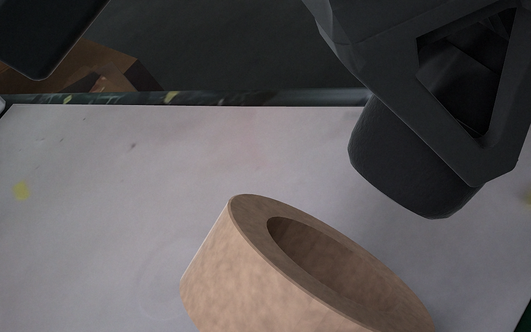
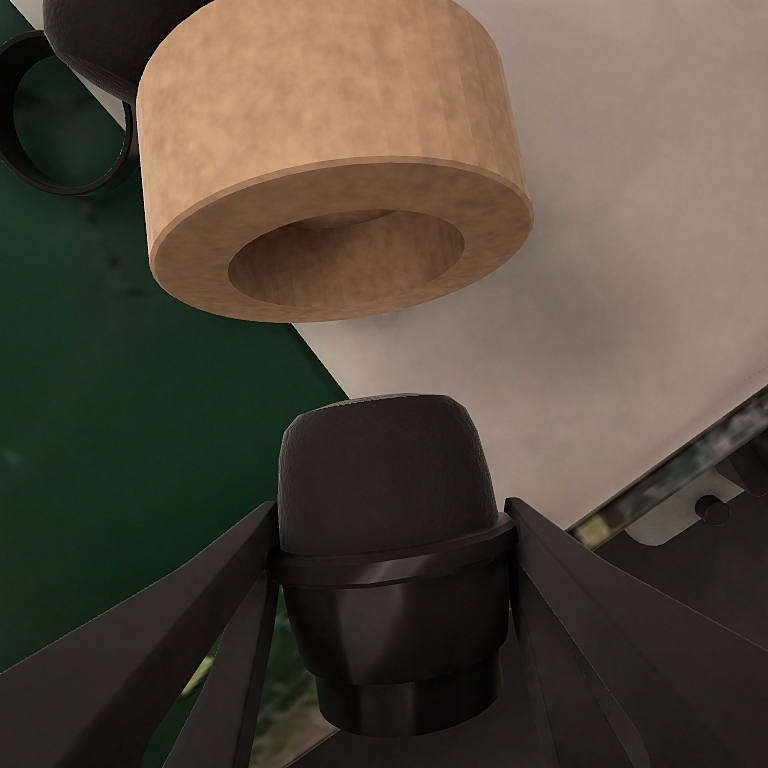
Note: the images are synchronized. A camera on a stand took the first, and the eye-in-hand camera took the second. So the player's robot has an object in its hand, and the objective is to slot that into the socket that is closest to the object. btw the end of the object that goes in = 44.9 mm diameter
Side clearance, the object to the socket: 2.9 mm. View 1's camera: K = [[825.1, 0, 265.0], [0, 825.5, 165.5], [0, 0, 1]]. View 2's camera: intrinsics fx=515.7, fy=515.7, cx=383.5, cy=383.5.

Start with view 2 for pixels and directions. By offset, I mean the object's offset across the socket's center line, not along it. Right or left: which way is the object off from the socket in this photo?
It's off to the right.
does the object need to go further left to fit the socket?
yes
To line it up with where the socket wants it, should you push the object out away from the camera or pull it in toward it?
Pull in
